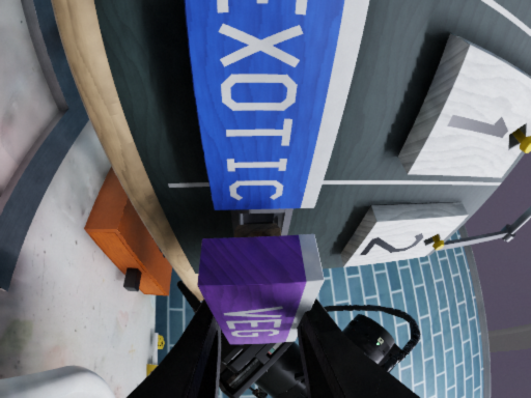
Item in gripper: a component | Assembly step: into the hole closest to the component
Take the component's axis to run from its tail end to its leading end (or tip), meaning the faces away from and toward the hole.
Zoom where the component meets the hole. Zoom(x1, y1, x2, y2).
zoom(140, 150, 370, 380)
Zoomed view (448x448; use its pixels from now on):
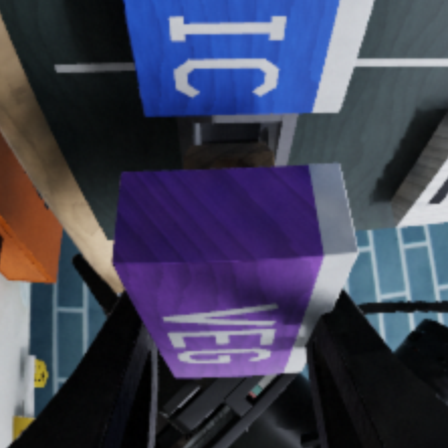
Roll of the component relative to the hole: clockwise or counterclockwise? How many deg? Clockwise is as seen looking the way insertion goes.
1.8° counterclockwise
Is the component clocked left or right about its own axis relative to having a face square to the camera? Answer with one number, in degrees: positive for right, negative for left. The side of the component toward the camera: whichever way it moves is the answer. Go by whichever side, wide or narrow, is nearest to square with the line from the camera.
0.5
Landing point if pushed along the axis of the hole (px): (227, 147)
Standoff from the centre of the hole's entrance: 13 mm
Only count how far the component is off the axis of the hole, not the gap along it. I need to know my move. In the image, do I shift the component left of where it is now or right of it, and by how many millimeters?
Right of it, 2 mm
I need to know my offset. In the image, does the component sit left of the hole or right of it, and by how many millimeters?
Left of it, 2 mm
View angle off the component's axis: 56.4°
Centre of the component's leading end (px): (229, 192)
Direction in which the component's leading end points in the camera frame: [-0.06, -0.71, 0.71]
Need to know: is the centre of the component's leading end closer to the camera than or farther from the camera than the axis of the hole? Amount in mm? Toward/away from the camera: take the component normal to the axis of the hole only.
11 mm closer
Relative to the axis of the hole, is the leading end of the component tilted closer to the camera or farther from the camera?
Farther
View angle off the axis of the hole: 60.6°
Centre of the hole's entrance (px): (235, 168)
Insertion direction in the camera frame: [-0.06, -0.79, 0.61]
